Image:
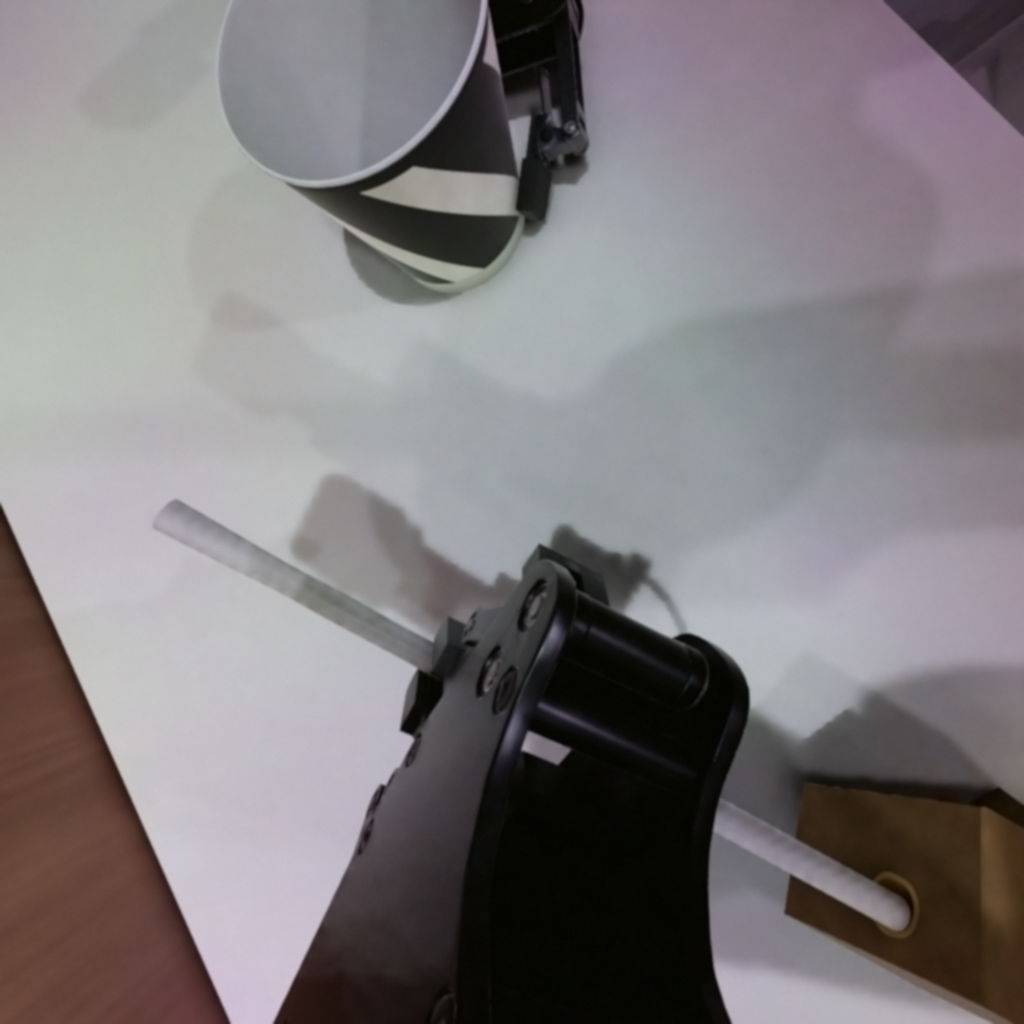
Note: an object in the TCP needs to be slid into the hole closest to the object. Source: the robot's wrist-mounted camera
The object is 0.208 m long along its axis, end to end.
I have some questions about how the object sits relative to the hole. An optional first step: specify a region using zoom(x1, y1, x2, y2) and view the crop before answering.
zoom(820, 850, 950, 980)
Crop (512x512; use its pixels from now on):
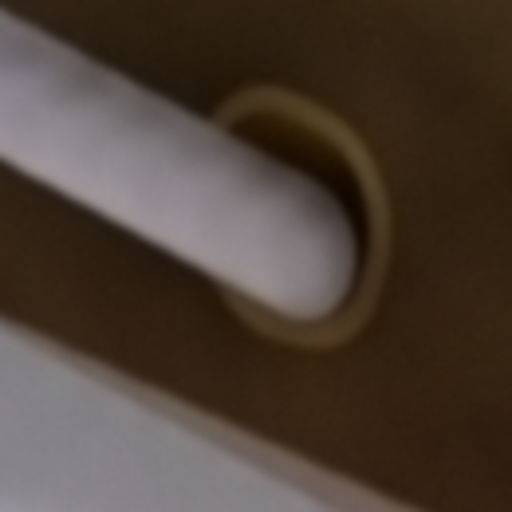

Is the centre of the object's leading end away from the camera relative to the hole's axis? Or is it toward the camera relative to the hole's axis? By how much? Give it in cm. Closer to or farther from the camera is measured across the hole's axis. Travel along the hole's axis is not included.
Toward, 0.18 cm
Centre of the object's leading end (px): (299, 247)
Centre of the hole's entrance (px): (286, 211)
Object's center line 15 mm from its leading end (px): (94, 135)
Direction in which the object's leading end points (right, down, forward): [0.88, 0.48, 0.01]
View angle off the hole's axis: 44°
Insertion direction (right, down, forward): [0.87, 0.48, 0.02]
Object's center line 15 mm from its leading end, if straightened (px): (96, 135)
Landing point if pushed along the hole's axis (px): (305, 250)
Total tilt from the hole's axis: 0°
